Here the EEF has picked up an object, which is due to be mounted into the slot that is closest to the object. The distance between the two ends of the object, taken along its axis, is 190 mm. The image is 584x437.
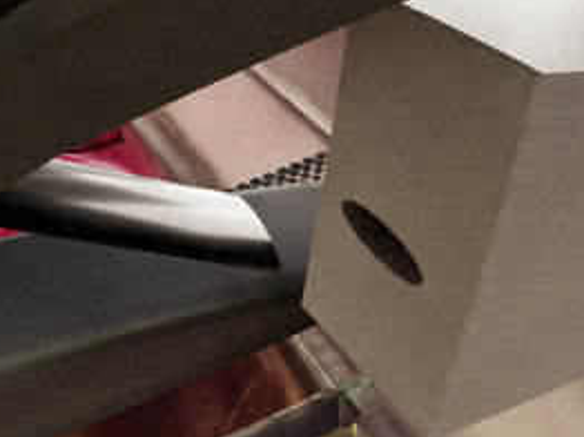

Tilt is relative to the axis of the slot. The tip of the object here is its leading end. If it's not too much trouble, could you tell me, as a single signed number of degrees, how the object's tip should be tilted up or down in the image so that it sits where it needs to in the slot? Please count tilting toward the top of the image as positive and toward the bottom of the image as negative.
+19°

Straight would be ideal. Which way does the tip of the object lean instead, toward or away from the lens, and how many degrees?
Away from the lens, 3°

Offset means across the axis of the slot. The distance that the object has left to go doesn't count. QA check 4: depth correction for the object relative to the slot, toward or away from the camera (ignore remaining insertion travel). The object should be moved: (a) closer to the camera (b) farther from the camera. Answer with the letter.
b

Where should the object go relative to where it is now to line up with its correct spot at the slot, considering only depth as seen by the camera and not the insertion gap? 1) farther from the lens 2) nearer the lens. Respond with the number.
1

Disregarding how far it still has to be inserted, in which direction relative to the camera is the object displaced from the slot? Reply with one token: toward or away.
toward

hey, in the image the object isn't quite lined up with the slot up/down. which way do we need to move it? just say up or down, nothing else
down

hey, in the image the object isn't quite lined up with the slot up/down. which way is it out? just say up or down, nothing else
up
